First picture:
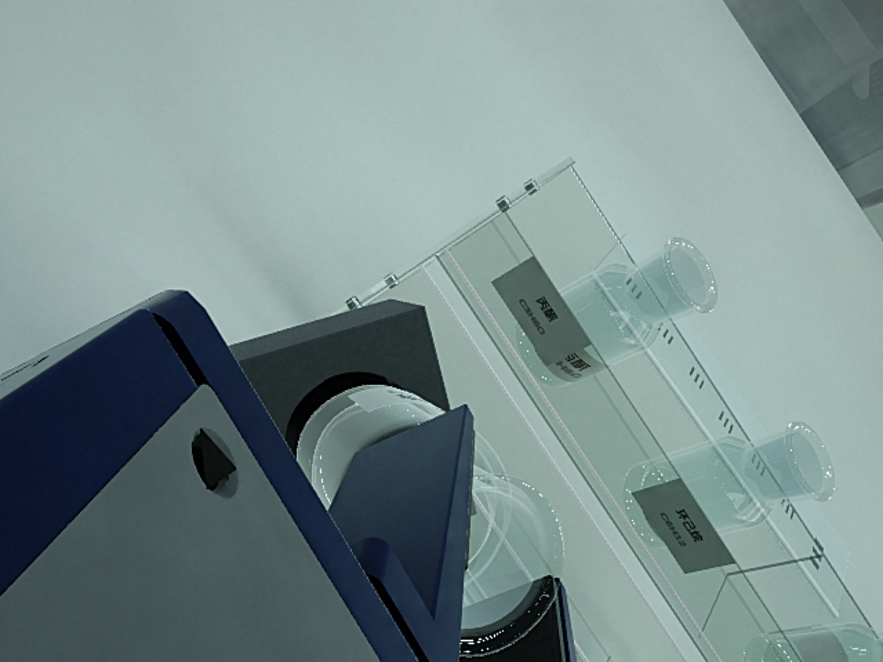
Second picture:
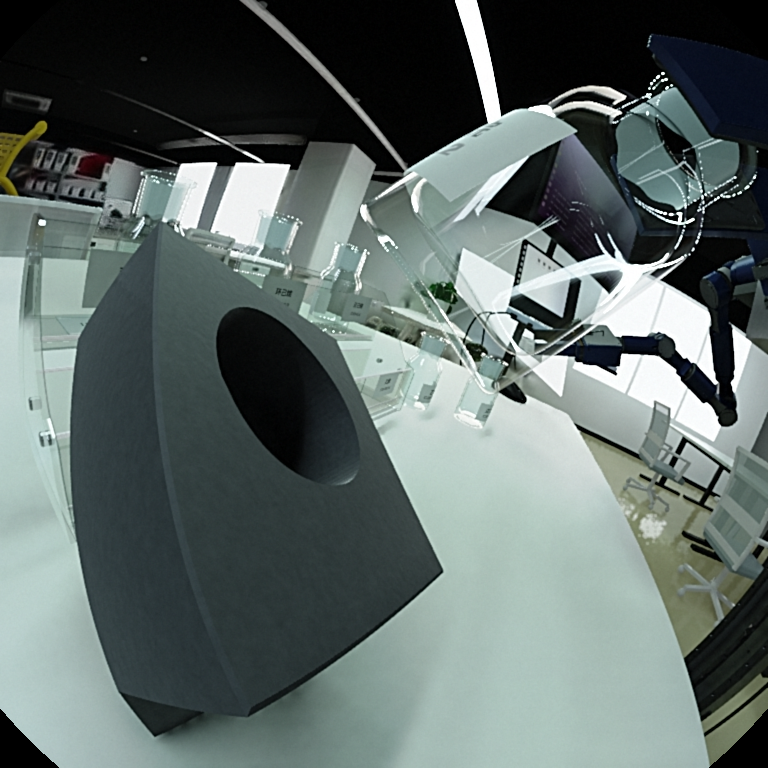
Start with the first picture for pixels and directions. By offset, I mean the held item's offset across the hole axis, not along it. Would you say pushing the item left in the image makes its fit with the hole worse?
Yes
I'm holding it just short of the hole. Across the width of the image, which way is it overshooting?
To the left.
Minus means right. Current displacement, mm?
3.5 mm
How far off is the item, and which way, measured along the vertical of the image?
3.7 mm toward the top
